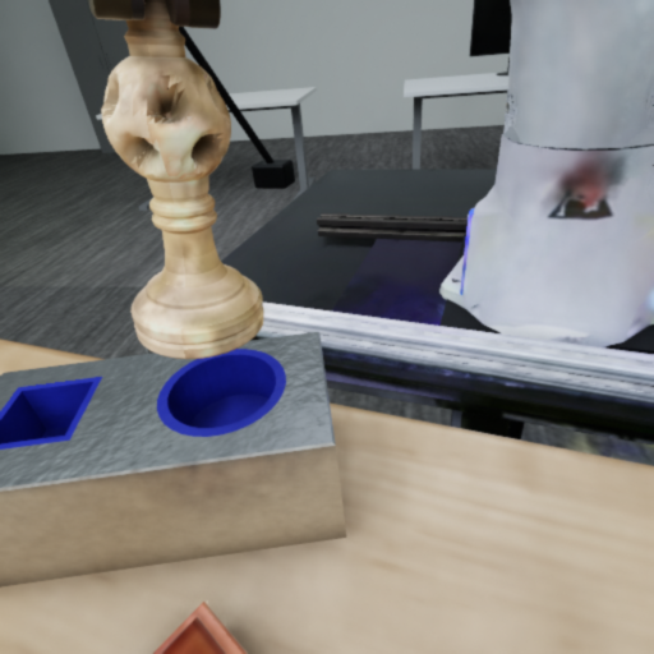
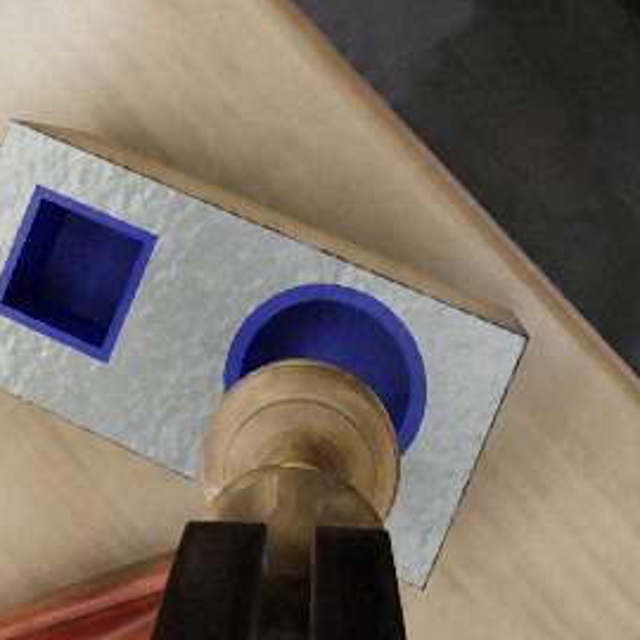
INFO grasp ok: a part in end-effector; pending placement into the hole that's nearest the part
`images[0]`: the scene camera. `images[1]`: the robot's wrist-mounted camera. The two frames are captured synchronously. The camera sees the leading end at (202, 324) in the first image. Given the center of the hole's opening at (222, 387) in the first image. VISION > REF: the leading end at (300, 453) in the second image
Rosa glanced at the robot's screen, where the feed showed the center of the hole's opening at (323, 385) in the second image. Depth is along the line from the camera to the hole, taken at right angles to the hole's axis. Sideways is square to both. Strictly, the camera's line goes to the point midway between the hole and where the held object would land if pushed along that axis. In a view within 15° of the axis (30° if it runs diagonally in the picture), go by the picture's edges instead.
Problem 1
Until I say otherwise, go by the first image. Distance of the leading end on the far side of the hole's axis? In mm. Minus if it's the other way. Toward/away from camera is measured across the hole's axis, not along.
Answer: -5.5
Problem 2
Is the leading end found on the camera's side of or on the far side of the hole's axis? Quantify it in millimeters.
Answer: Camera's side, 5.5 mm
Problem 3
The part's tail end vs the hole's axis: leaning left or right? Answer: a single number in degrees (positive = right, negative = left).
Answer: 7
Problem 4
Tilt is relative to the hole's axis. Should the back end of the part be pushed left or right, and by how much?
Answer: Left, 7°
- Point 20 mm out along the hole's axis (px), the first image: (204, 326)
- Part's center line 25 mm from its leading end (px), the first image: (186, 219)
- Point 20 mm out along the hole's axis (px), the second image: (309, 410)
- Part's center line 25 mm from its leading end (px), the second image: (296, 513)
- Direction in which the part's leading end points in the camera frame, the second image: [0.06, -0.01, 1.00]
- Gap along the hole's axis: 23.9 mm
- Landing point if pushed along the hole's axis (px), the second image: (319, 417)
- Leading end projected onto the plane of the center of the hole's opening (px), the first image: (225, 400)
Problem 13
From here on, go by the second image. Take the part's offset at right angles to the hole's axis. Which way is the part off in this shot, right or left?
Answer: It's off to the left.
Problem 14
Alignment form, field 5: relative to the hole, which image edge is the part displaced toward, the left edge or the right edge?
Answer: Left edge
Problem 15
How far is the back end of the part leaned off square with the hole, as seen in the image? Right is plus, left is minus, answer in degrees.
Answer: 7°
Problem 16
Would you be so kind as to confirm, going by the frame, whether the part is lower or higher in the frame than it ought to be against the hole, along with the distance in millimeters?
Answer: Lower, 5.4 mm
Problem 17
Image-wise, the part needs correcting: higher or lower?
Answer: Higher
